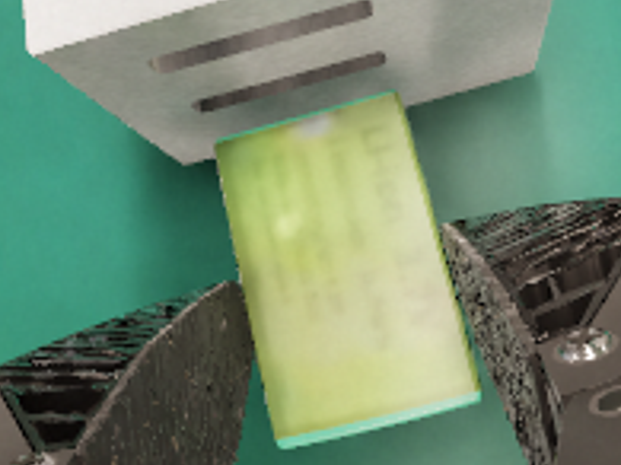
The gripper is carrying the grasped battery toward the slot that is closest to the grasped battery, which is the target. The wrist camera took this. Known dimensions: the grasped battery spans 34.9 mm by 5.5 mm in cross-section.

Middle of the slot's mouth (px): (288, 83)
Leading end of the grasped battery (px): (306, 117)
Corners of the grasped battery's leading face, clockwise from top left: (210, 138), (398, 85), (400, 96), (219, 147)
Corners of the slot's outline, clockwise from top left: (188, 103), (384, 49), (387, 63), (199, 114)
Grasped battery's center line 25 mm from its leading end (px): (338, 250)
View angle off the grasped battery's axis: 69 degrees
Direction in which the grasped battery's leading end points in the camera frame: [-0.22, -0.88, 0.43]
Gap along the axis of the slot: 7.3 mm
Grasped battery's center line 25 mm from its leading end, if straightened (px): (337, 252)
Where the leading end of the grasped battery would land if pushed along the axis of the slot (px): (297, 80)
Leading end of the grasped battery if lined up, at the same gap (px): (297, 120)
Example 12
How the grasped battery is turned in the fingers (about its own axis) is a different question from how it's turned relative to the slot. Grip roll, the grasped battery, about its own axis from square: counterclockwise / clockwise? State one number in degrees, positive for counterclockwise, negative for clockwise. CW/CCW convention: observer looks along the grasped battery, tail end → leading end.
0
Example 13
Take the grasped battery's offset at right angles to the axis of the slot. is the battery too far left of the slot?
no
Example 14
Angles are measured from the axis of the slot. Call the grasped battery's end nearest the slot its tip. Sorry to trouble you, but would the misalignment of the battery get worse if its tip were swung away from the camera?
Yes
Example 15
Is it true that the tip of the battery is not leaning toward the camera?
Yes
